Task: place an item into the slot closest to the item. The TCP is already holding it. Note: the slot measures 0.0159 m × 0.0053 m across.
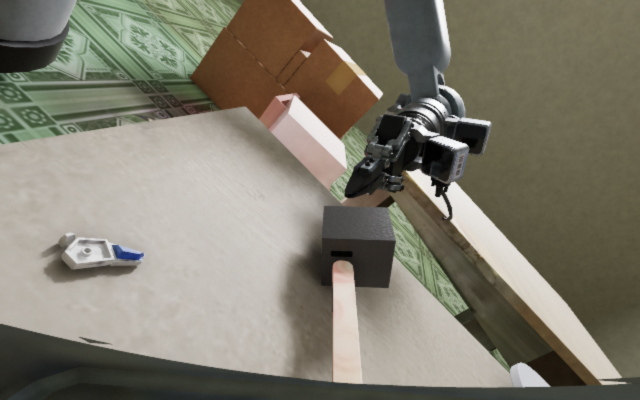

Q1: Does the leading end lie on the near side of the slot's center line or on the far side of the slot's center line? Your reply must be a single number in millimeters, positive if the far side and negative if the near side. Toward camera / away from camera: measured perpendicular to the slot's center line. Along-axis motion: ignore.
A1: 1.7

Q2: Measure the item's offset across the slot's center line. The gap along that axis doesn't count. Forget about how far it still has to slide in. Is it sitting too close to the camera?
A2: No

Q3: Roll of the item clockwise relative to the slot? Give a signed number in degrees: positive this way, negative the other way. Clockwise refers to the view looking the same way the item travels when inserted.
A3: 3

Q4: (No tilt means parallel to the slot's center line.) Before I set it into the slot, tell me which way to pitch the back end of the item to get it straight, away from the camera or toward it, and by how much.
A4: Away from the camera by 2°

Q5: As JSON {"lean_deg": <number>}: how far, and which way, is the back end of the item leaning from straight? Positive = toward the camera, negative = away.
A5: {"lean_deg": 2}

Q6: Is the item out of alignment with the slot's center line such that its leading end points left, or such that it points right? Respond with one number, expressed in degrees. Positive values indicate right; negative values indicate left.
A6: 0

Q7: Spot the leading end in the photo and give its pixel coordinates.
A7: (342, 262)

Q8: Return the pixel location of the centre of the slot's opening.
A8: (341, 253)

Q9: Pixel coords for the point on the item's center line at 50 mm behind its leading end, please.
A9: (344, 316)

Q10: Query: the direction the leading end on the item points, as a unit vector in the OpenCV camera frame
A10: [0.04, -0.47, 0.88]

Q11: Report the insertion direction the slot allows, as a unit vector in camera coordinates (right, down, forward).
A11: [0.05, -0.50, 0.86]

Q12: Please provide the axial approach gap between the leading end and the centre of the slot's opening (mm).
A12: 7.2 mm

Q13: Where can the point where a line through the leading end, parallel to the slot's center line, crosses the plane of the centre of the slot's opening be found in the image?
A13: (342, 255)
